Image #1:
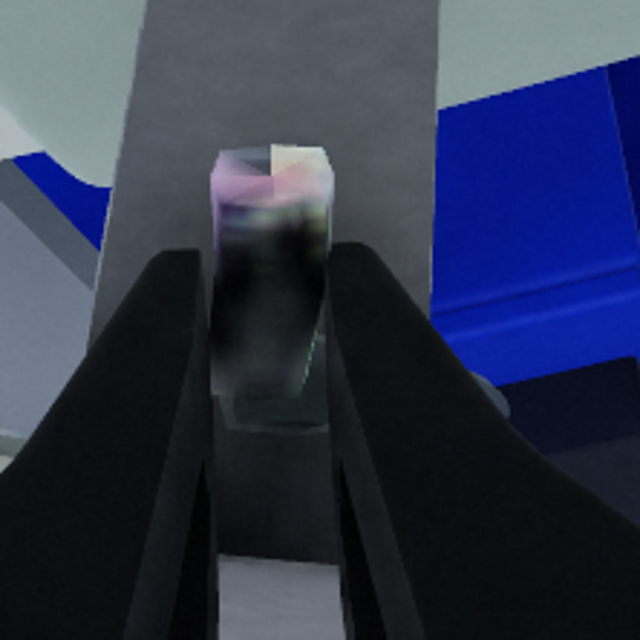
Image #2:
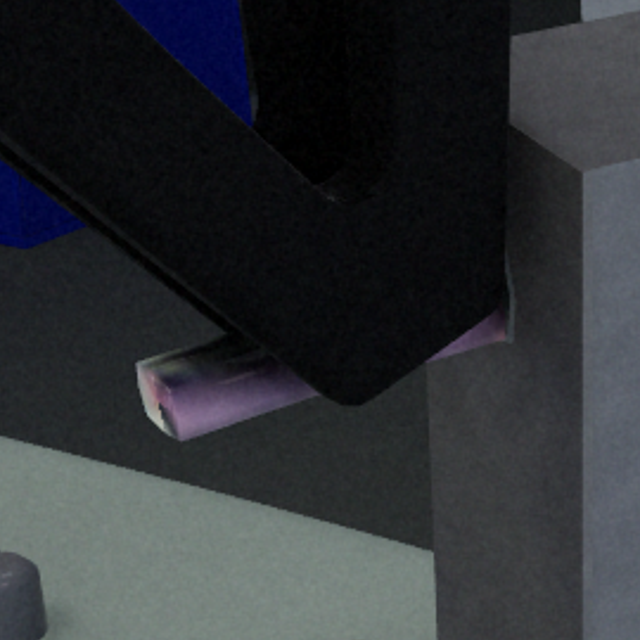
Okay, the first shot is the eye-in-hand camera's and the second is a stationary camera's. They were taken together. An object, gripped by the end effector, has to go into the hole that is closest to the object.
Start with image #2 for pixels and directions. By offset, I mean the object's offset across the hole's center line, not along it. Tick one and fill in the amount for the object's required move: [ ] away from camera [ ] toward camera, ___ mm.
Away from camera, 3 mm

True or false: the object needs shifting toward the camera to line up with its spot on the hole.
False

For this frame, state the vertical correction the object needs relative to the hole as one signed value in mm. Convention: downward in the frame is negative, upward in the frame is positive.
+2 mm

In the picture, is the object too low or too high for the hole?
It's too low in the picture.

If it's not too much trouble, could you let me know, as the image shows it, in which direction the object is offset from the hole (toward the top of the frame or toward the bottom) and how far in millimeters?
Toward the bottom of the frame, 2 mm

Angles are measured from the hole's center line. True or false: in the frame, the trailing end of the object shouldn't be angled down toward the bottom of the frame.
True
